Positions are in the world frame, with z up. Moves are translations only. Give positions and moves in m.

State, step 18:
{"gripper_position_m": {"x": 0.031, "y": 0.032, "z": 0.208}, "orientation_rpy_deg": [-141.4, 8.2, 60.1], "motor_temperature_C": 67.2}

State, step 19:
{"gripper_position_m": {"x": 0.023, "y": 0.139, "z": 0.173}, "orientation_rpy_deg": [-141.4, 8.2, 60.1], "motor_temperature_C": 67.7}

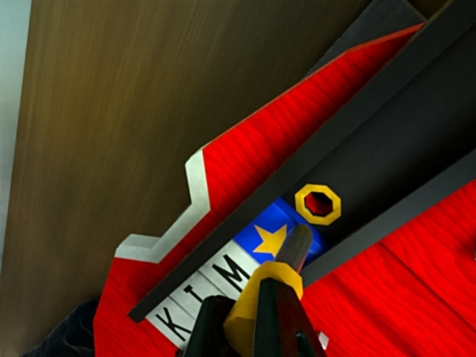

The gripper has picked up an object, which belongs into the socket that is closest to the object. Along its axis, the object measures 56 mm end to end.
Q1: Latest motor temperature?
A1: 67.7 C
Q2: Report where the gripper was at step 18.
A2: {"x": 0.031, "y": 0.032, "z": 0.208}
